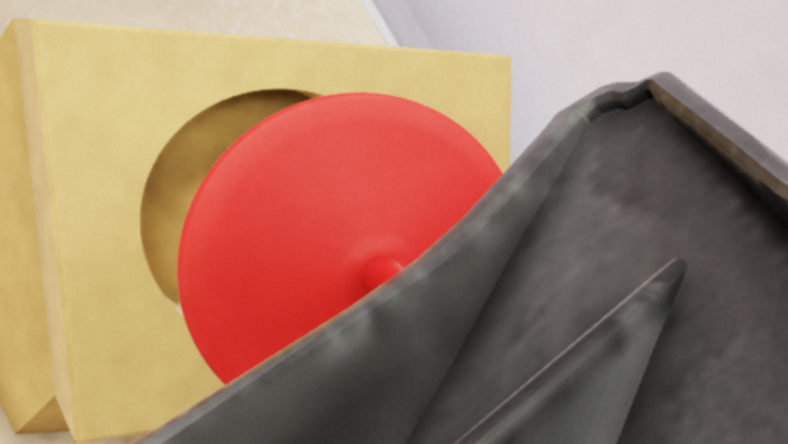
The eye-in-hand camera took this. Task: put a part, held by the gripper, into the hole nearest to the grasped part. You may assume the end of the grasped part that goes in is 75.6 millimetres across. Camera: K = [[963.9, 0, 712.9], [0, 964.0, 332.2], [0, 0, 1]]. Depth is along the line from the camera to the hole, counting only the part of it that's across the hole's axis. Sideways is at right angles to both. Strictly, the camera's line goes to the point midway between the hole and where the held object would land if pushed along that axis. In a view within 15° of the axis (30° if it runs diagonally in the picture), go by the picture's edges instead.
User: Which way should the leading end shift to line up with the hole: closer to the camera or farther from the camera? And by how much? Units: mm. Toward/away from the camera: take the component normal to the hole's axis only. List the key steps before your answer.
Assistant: Leading end at (365, 267), hole at (292, 225)
Gap along the axis ≈ 82.7 mm
Pushed straight in, it lands at (260, 209)
Its miss has a component of 35.7 px closer to the camera
Scale that way ≈ 3.63 px/mm
Offset = 35.7 / 3.63 = 9.8 mm
Final answer: Farther, 9.8 mm
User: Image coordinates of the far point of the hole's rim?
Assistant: (402, 285)
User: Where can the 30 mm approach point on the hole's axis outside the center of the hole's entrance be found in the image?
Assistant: (326, 244)
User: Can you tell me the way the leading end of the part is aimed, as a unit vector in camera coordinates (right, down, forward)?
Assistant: [-0.64, -0.26, 0.72]
